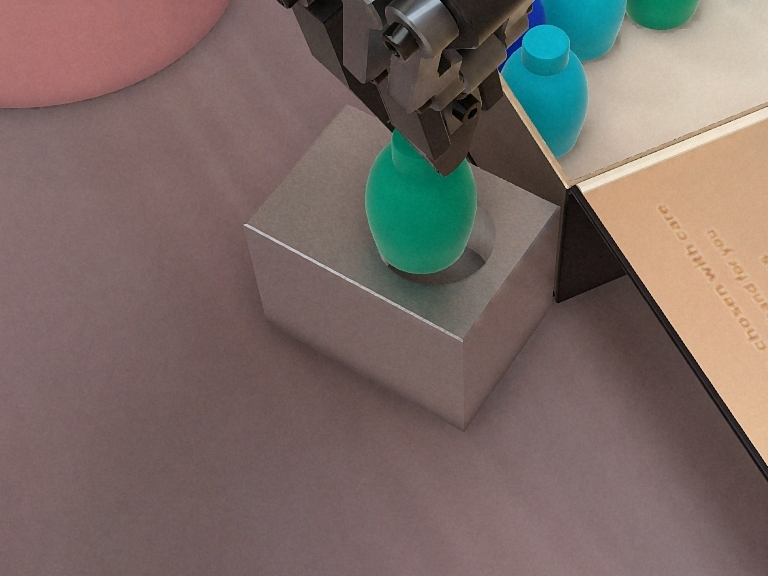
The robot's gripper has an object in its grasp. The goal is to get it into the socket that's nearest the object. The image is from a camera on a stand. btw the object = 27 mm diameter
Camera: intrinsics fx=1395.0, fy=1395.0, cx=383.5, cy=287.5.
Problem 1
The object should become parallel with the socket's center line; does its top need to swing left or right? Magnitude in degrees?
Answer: Left, 1 degree

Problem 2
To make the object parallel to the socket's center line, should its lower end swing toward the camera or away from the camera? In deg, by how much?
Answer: 0 degrees

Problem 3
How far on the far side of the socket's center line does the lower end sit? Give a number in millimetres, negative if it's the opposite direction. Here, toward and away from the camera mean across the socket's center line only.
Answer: -2.1

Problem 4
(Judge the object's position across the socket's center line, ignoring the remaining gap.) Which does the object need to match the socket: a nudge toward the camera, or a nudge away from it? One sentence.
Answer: It needs a nudge away from the camera.
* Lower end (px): [421, 237]
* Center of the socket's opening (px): [435, 234]
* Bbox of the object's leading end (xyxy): [375, 200, 467, 276]
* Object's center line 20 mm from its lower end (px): [420, 191]
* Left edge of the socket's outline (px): [375, 237]
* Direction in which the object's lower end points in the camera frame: [0.03, 0.53, 0.85]
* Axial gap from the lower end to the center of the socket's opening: 1.9 mm
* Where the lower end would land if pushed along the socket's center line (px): [421, 242]
